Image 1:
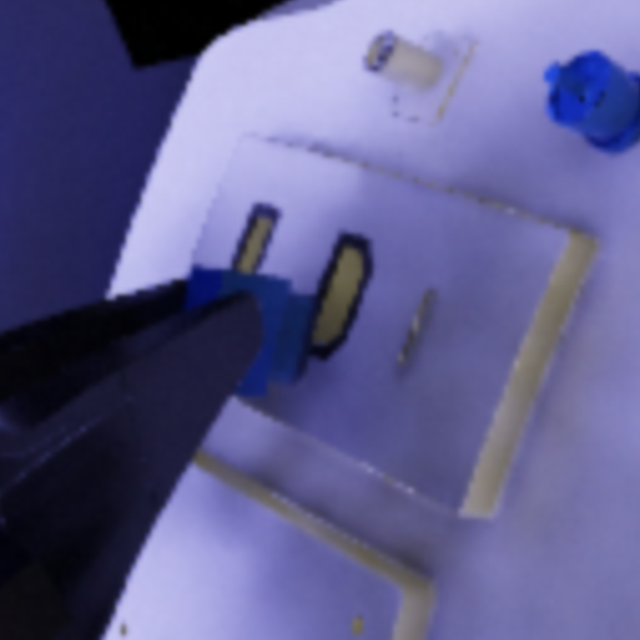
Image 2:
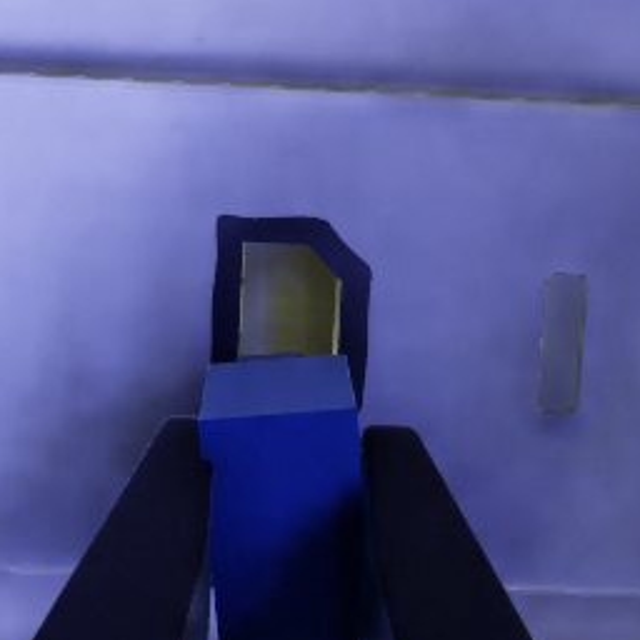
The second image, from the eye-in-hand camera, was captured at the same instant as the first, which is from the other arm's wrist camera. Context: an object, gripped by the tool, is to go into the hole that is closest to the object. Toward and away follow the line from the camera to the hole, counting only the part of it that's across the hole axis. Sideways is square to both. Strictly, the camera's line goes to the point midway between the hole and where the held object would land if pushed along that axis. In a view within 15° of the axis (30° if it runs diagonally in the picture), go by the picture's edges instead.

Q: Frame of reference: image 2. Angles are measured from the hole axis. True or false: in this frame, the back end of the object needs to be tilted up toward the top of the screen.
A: True
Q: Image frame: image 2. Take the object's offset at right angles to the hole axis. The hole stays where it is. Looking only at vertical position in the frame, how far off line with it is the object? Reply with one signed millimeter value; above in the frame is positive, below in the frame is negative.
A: -8.7 mm
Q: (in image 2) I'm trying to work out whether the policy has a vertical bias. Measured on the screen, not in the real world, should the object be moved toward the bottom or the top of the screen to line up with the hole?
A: Top
